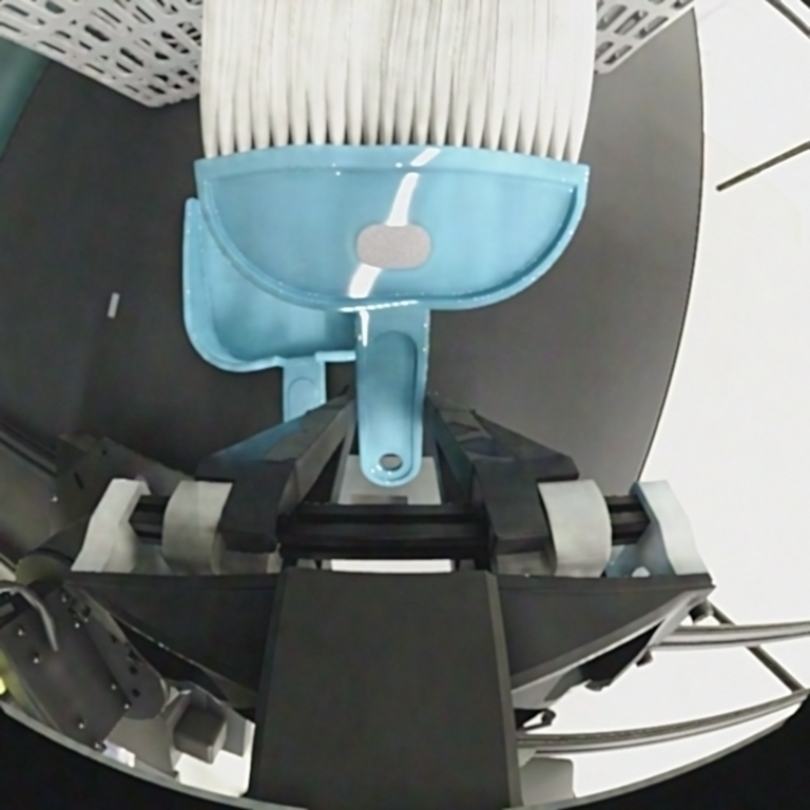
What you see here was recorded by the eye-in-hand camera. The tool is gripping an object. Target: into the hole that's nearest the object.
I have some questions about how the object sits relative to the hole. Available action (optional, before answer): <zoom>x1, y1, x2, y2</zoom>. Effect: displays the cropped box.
<zoom>270, 260, 560, 550</zoom>
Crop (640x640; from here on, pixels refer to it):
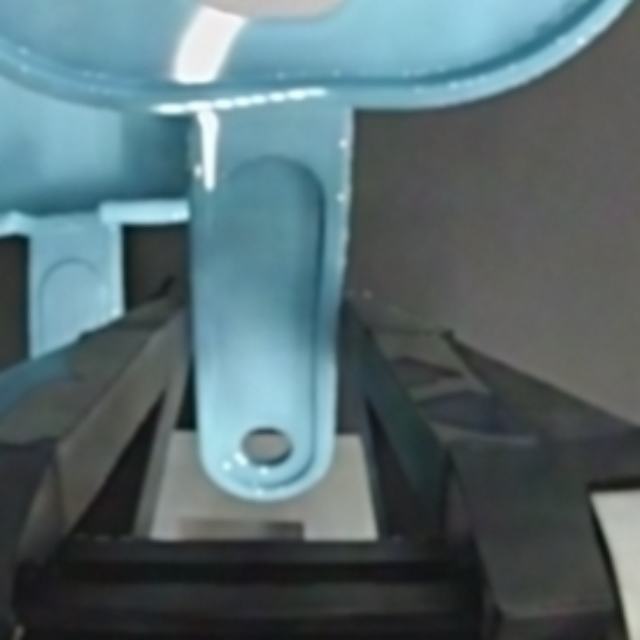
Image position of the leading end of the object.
[263, 490]
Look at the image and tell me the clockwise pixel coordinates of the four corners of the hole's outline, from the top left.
[174, 516], [304, 520], [305, 550], [169, 546]
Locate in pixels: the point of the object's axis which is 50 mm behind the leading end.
[269, 289]
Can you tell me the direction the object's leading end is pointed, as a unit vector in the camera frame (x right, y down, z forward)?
[-0.04, 0.82, 0.57]
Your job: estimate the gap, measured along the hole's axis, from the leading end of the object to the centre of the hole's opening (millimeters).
13 mm
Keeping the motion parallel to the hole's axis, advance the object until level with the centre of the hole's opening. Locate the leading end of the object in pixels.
[263, 535]
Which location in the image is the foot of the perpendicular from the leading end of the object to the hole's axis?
[237, 488]
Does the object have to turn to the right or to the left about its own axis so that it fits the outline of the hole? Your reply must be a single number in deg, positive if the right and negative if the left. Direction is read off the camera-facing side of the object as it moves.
-1
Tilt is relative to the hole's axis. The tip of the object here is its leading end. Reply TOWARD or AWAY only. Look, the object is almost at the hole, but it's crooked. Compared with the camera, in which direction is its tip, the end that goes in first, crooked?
AWAY
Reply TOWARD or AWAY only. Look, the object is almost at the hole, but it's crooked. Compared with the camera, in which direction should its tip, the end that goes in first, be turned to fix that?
TOWARD
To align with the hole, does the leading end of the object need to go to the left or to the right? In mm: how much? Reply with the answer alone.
left, 5 mm
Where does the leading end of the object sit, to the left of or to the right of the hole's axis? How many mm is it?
right, 5 mm
